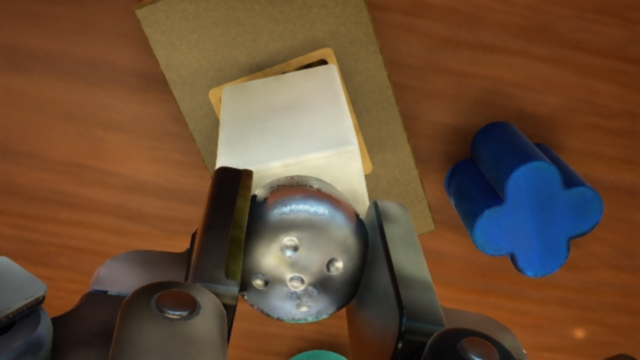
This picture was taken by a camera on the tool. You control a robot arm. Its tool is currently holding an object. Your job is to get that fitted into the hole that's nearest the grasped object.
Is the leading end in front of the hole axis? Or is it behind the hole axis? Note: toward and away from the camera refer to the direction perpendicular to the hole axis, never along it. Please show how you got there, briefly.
Leading end at x=291, y=133, hole at x=293, y=132
Gap along the axis ≈ 10.0 mm
Pushed straight in, it lands at x=291, y=122
Its miss has a component of 10.6 px toward the viewer
Scale that way ≈ 3.2 px/mm
Offset = 10.6 / 3.2 = 3.3 mm
So: In front

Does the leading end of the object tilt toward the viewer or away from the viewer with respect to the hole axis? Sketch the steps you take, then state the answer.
Leading end at x=291, y=133
50 mm back along its center line: x=296, y=207
If it were straight, that would be at x=292, y=213
The difference has a component of 6.1 px toward the viewer
At about 4.32 px/mm, that's 6.1 / 4.32 = 1.4 mm
Its back end leans asin(1.4 / 50) = 2° that way, so its leading end points away from the viewer
So: Away

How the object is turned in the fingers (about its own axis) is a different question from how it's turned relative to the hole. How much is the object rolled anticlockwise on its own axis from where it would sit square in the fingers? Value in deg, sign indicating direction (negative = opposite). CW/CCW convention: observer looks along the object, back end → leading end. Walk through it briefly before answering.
Across its leading end, its midline runs from x=236, y=144 to x=346, y=121
Square in the fingers, that would run from x=235, y=121 to x=345, y=144
So it's rolled about 25° anticlockwise
So: +25

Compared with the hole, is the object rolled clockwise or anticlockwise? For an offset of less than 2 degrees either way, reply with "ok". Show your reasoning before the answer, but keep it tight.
Across its leading end, its midline runs from x=236, y=144 to x=346, y=121
Matched to the hole, that would run from x=238, y=152 to x=344, y=114
So it's rolled about 8° clockwise
So: Clockwise

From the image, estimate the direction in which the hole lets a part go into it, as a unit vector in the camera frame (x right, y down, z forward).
[-0.05, -0.40, 0.91]

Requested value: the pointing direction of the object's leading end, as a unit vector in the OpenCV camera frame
[-0.06, -0.37, 0.93]
